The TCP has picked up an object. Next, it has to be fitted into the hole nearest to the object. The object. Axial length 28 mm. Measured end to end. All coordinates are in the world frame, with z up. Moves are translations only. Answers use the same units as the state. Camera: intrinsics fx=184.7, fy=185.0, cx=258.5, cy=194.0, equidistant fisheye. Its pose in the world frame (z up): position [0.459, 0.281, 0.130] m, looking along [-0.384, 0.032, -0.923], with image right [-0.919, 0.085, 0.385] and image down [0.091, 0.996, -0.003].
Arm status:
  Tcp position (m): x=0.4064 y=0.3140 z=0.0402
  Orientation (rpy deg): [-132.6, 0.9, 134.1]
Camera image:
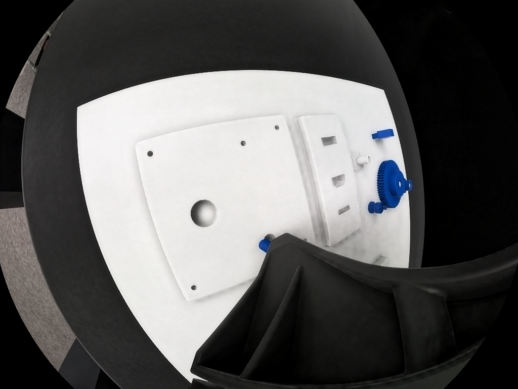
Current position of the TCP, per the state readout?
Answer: x=0.4064 y=0.3140 z=0.0402

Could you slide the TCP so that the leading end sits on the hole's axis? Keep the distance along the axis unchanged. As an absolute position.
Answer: x=0.4005 y=0.3125 z=0.0402

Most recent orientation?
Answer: [-132.6, 0.9, 134.1]

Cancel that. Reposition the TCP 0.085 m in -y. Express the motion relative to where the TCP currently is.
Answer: x=0.0000 y=-0.0850 z=0.0000
